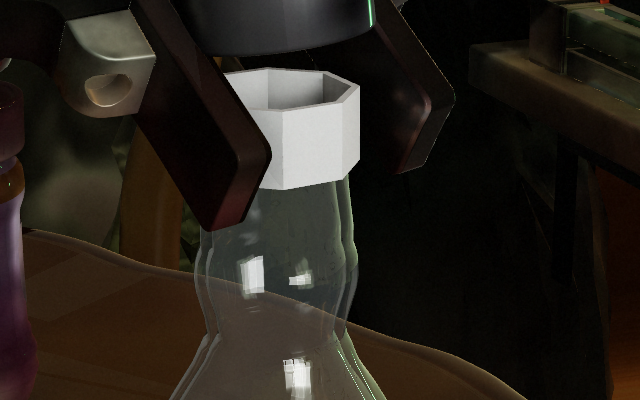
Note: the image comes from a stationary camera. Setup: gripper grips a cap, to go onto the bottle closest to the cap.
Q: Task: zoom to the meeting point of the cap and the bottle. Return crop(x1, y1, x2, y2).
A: crop(140, 0, 450, 310)
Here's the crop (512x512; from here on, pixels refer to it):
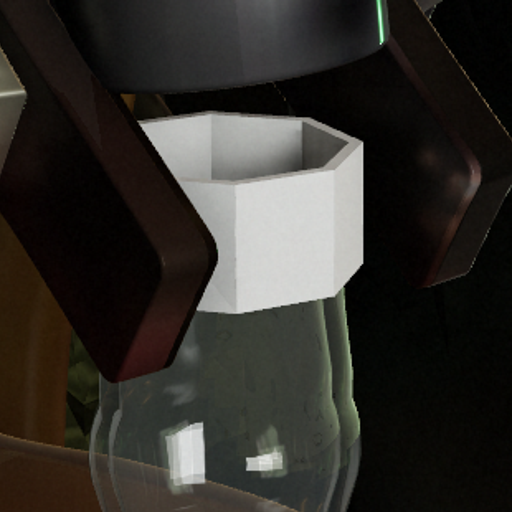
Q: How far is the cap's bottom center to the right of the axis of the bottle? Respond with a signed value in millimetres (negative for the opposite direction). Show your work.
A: Bottom at [227, 60], bottle at [221, 146]
Gap along the axis ≈ 9.4 mm
Pushed straight on, it lands at [228, 146]
Its miss has a component of 6.4 px to the right
Scale that way ≈ 9.37 px/mm
Offset = 6.4 / 9.37 = 0.7 mm
Answer: 0.7
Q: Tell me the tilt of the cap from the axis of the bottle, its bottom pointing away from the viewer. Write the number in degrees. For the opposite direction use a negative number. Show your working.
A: If it were straight, the cap would be seen about 77° from end-on
It's seen about 81° from end-on
Its rear end leans 81 - 77 = 4° away from the viewer, so its bottom points toward the viewer
Answer: -4
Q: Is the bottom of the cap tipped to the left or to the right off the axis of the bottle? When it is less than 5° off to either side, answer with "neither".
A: Right
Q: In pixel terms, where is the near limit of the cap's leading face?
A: [226, 90]
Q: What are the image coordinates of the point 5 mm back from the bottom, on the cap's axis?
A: [221, 14]
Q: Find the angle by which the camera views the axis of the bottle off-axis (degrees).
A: 75°
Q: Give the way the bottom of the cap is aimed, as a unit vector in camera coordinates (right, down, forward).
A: [0.12, 0.96, 0.26]
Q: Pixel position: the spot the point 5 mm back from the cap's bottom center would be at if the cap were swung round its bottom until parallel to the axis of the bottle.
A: [226, 14]
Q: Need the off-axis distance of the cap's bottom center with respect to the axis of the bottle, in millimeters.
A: 0.8 mm
